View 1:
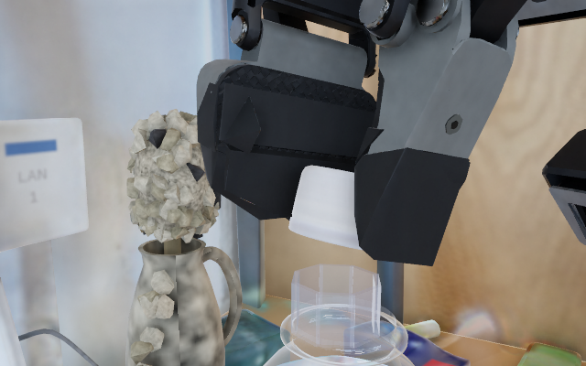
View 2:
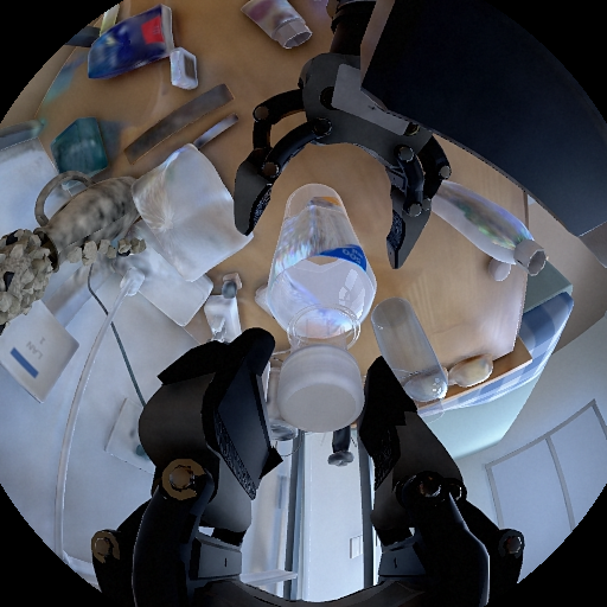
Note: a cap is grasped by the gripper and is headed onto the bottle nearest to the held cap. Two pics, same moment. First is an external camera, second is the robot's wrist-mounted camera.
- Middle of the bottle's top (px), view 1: (335, 278)
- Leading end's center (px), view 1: (343, 240)
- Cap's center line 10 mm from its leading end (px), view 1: (351, 203)
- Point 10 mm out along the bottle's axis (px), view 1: (336, 241)
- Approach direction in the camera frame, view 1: [-0.01, 0.99, 0.17]
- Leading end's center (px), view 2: (319, 375)
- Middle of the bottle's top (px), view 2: (319, 358)
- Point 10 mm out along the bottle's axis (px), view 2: (320, 379)
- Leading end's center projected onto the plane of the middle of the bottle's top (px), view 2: (319, 355)
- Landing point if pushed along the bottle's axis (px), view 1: (342, 276)
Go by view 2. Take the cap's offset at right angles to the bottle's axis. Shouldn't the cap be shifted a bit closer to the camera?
No
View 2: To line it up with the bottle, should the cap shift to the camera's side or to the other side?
the other side
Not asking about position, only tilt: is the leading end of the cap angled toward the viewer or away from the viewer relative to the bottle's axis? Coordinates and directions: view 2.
Away
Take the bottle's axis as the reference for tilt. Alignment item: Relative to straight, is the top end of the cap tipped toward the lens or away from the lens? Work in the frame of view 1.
The top end is tipped 10° away from the lens.
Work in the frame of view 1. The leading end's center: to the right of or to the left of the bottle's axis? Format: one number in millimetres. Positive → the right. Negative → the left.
+1.8
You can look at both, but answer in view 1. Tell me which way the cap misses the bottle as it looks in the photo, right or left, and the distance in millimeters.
Right, 1.8 millimeters
